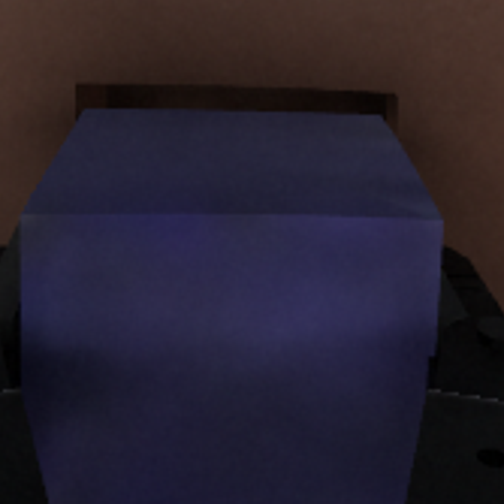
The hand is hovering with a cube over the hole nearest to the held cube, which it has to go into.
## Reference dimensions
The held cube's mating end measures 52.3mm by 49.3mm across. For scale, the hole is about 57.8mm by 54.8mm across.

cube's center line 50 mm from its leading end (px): [238, 421]
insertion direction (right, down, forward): [0.11, -0.16, 0.98]
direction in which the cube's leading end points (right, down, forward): [0.00, -0.19, 0.98]
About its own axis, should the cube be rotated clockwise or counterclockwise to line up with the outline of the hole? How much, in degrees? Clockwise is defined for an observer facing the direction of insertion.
0°
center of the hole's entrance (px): [231, 249]
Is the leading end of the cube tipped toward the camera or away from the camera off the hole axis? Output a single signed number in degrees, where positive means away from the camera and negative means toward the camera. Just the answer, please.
0
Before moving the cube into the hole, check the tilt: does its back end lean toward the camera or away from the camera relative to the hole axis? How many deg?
0°
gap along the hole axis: 4.2 mm
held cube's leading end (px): [228, 258]
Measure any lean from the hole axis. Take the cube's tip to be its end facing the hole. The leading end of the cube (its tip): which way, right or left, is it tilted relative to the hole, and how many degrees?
Left, 7°
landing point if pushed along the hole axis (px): [230, 249]
